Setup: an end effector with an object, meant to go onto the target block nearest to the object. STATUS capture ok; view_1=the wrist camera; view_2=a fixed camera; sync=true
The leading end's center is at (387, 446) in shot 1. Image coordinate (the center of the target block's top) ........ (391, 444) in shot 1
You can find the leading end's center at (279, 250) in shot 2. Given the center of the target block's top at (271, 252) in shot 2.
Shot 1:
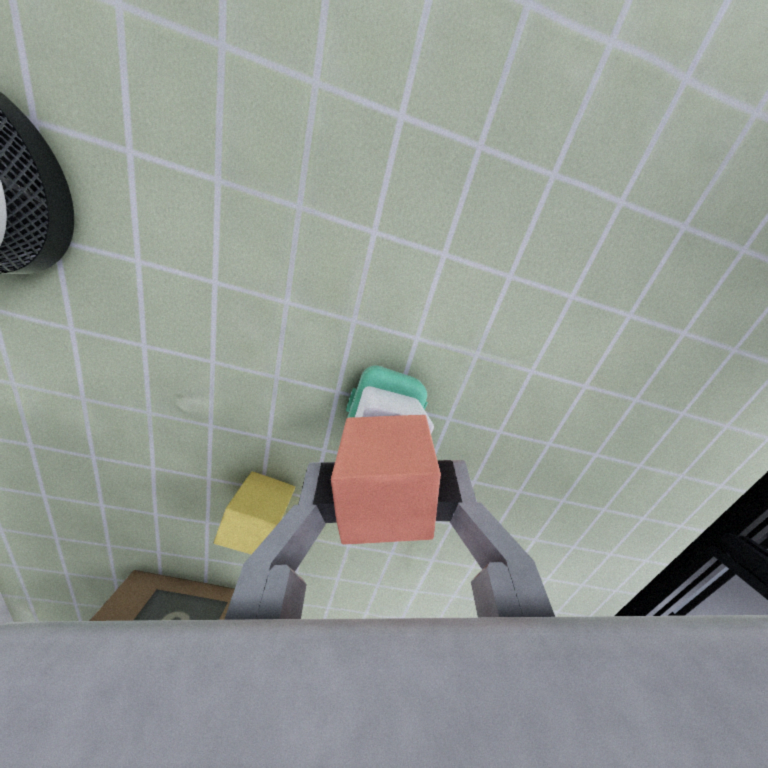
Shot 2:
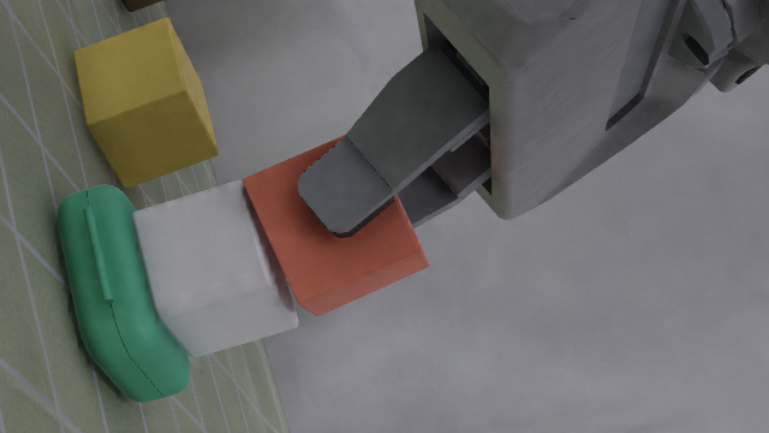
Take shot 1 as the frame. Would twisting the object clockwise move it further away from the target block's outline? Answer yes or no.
No

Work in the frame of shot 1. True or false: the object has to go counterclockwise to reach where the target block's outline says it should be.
False.

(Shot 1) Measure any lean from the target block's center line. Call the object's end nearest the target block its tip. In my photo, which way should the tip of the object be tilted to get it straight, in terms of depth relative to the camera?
Away from the camera

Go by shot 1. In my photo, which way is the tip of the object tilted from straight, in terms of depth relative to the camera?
Toward the camera
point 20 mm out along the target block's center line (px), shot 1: (393, 474)
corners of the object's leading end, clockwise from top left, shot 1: (346, 416), (426, 414), (422, 473), (353, 475)
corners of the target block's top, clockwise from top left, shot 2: (238, 171), (272, 228), (302, 331), (270, 279)
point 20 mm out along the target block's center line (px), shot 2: (343, 226)
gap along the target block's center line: 1.9 mm
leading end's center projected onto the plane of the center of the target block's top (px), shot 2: (272, 253)
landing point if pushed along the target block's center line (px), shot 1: (387, 444)

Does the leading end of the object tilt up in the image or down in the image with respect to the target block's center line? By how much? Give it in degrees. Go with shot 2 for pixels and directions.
5.2° down

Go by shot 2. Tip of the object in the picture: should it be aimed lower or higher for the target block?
higher

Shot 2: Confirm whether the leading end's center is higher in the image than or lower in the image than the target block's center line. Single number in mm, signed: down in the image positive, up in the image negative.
+0.4
